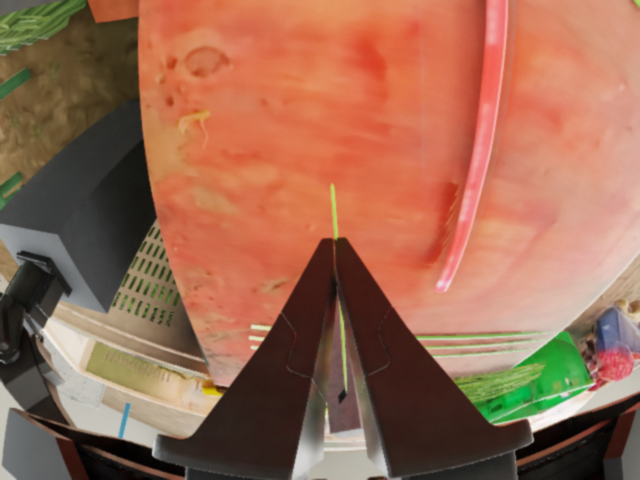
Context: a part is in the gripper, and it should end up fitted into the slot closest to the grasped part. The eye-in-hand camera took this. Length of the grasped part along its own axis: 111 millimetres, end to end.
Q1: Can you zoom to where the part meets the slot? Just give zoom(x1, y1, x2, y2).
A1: zoom(280, 340, 380, 440)
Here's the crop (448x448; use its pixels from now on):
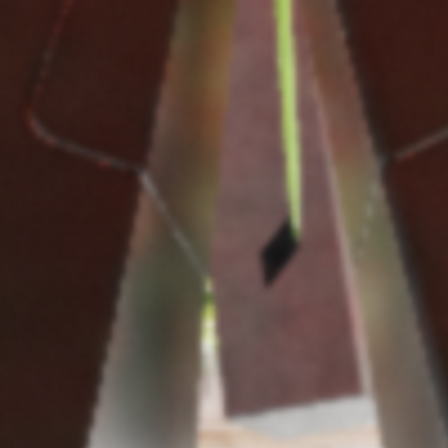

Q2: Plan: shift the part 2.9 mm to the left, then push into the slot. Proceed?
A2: No. Swing the part's tail end 15° to the left and 16° toward the bottom of the picture, pivoting on its leading end. Then make that move, and slide it straight in.

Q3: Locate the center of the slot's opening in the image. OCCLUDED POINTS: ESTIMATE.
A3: (279, 250)

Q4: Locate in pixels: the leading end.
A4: (296, 239)

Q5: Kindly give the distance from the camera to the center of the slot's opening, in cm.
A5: 16.5 cm

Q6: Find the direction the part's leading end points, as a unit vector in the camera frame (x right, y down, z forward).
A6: [0.09, 0.88, 0.46]

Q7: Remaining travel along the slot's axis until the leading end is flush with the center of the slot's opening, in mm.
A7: 2.7 mm

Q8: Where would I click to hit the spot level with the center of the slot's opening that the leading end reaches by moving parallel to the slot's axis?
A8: (302, 244)
